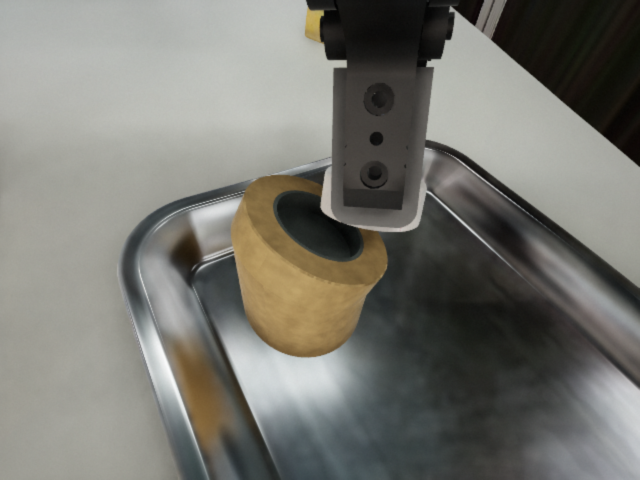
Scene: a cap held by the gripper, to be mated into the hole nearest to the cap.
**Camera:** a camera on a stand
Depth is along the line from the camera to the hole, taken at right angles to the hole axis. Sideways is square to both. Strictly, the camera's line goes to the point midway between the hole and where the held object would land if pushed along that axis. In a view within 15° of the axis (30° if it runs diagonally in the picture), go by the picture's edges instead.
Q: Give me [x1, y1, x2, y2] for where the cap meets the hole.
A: [250, 120, 470, 340]
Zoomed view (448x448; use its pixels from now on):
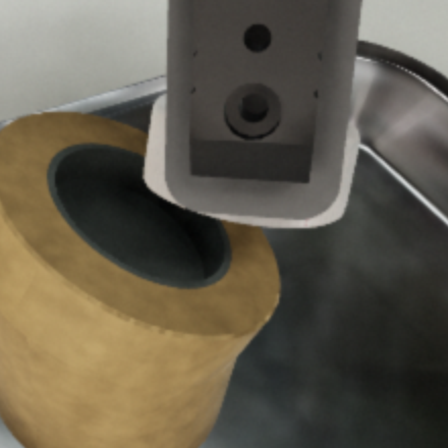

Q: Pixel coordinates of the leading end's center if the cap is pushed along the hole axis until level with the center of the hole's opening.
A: (192, 260)

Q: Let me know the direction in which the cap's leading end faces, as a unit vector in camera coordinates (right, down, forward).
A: [-0.12, 0.92, 0.38]

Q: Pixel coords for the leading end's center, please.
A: (243, 189)

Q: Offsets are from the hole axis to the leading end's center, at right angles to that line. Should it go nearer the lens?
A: No

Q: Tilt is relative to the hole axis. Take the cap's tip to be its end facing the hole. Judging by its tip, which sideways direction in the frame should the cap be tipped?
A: Left

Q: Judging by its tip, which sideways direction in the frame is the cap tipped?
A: Right

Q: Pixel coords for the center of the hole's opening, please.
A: (143, 210)

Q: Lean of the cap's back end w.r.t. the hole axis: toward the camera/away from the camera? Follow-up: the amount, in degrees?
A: Away, 8°

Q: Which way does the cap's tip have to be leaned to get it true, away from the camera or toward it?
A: Away
